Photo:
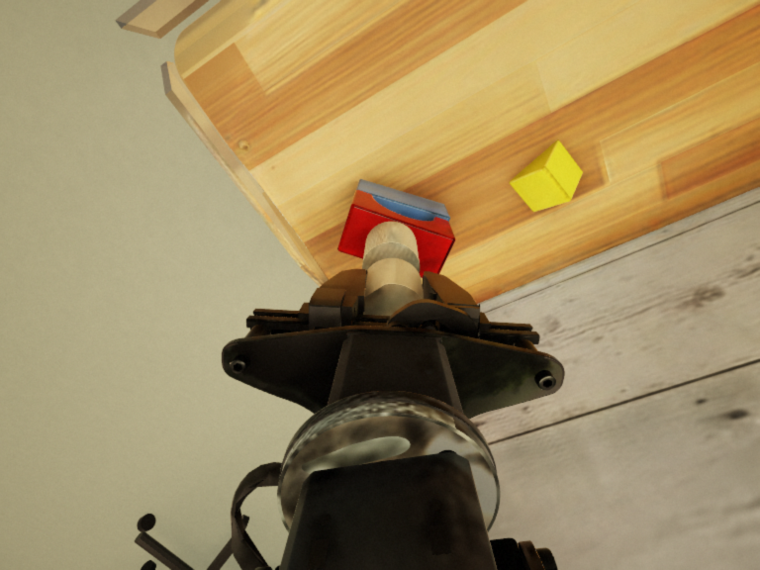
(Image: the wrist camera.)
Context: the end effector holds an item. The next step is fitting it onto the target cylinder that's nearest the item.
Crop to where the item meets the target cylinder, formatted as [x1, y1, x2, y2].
[330, 230, 460, 360]
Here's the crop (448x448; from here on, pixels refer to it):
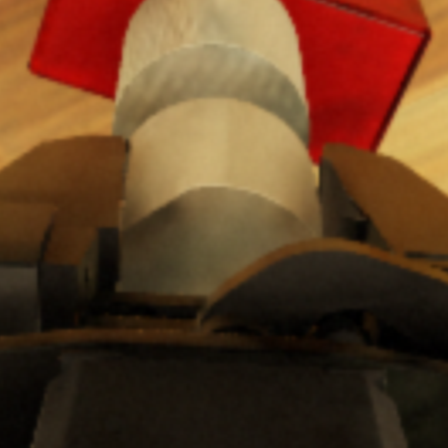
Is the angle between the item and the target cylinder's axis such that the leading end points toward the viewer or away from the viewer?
away
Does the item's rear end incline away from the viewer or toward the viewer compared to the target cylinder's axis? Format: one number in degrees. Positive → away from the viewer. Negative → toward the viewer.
-5
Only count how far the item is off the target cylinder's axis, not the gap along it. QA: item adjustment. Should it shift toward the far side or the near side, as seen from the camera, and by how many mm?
Near side, 5 mm
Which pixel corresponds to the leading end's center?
(214, 191)
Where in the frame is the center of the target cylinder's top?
(210, 136)
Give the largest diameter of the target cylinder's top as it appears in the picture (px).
199
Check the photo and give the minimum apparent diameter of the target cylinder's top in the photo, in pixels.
177
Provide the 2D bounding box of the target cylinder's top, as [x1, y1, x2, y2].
[112, 43, 311, 221]
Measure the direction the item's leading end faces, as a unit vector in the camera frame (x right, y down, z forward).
[0.03, -0.41, 0.91]
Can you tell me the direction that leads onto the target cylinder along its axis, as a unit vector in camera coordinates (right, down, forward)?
[0.03, -0.49, 0.87]
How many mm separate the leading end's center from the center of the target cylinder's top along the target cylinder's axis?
7 mm
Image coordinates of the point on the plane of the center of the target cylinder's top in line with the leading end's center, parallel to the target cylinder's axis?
(214, 167)
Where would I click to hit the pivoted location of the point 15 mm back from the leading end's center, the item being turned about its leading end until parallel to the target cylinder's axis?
(214, 248)
